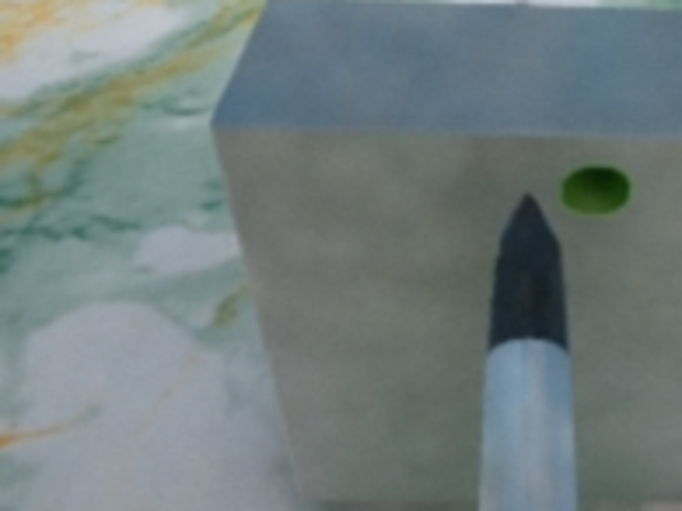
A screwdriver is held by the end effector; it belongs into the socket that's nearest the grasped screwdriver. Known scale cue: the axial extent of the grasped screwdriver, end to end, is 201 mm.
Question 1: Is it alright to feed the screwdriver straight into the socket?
No. Shift the screwdriver 6 mm right and 6 mm farther from the camera. Then guide it straight in.
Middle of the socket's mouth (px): (595, 191)
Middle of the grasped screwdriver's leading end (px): (527, 197)
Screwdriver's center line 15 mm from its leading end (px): (528, 361)
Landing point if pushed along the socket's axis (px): (526, 147)
